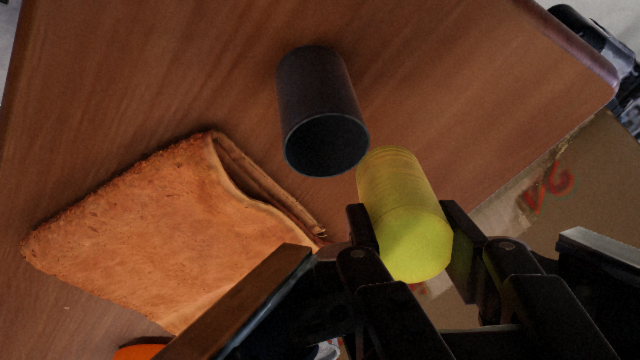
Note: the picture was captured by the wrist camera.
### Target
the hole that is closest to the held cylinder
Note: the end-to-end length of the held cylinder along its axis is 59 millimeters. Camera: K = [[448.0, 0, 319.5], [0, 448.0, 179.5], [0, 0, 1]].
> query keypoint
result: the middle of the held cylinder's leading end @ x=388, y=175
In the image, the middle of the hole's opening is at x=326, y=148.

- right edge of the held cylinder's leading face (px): x=420, y=166
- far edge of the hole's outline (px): x=336, y=174
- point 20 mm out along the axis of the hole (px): x=333, y=177
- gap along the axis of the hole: 26 mm
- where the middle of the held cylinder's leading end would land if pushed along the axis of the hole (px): x=375, y=137
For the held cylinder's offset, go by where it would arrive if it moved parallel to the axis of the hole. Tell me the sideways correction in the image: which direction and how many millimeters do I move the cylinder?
Left, 24 mm
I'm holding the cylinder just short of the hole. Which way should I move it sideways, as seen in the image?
Left.
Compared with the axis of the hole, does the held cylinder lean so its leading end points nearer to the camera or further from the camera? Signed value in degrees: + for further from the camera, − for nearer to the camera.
23
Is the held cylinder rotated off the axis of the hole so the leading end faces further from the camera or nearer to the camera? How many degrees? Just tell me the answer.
further, 23°
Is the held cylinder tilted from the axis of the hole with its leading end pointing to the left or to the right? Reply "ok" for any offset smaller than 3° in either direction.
ok
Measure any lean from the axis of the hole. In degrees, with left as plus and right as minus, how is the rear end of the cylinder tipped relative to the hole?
+2°
